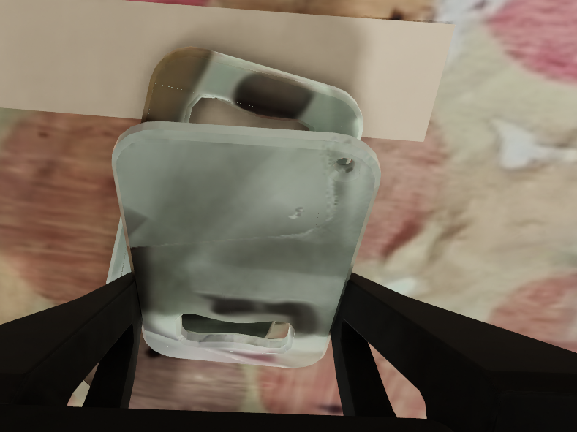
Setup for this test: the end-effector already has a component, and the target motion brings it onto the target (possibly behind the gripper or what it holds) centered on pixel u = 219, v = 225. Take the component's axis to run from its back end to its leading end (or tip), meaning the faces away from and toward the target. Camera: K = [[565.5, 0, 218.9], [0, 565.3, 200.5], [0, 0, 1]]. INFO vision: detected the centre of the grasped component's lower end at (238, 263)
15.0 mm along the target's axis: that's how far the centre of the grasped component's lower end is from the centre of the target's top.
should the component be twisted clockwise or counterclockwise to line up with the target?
clockwise
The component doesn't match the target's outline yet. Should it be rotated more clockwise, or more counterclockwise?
It should be rotated more clockwise.
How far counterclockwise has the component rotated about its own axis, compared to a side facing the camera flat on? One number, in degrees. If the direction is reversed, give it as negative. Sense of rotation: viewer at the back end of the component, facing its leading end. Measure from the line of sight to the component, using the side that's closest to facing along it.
1
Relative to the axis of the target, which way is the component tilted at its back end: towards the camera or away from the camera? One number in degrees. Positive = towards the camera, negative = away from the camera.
-16
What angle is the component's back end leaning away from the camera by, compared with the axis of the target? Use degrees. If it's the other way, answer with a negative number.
16
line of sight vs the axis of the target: 35 deg
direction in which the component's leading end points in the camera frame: [0.09, -0.74, 0.67]
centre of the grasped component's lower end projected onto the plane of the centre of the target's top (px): (241, 226)
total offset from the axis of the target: 5.5 mm
